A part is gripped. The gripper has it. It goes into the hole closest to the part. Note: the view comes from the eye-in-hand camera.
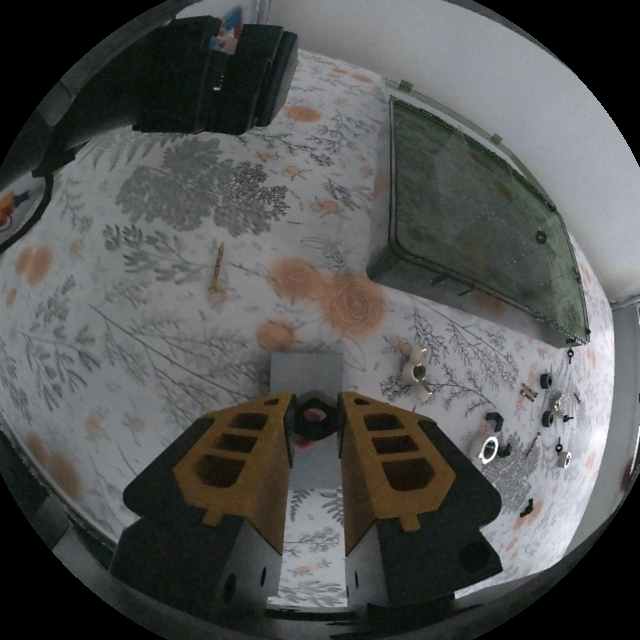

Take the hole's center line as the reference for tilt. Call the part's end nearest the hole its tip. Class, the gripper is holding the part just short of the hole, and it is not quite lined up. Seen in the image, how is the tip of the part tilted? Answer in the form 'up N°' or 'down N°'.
up 17°
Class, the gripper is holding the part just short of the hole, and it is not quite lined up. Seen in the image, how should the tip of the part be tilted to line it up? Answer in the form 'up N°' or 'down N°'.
down 17°
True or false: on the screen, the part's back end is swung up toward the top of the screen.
False
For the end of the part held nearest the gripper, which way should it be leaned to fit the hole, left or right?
right
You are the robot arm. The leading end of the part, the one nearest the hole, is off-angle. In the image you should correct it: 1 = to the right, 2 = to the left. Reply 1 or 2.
2
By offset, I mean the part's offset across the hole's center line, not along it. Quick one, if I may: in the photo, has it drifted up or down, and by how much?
Up, 15.4 mm
